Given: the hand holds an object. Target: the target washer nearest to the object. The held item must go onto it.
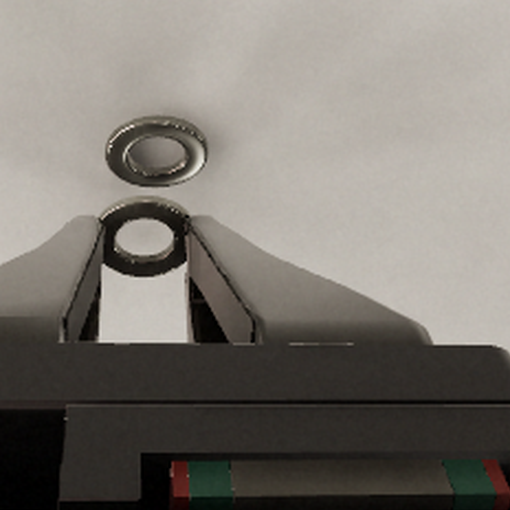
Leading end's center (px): (144, 234)
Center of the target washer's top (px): (157, 157)
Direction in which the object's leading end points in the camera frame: [-0.06, -0.56, 0.82]
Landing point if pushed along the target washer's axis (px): (143, 185)
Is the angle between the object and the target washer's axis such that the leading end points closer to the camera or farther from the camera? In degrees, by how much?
10.7 degrees farther
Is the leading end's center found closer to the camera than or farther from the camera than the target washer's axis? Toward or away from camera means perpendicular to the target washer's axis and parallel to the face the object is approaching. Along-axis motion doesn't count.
Farther
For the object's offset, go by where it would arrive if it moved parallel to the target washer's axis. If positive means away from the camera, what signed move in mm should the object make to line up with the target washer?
-8.4 mm
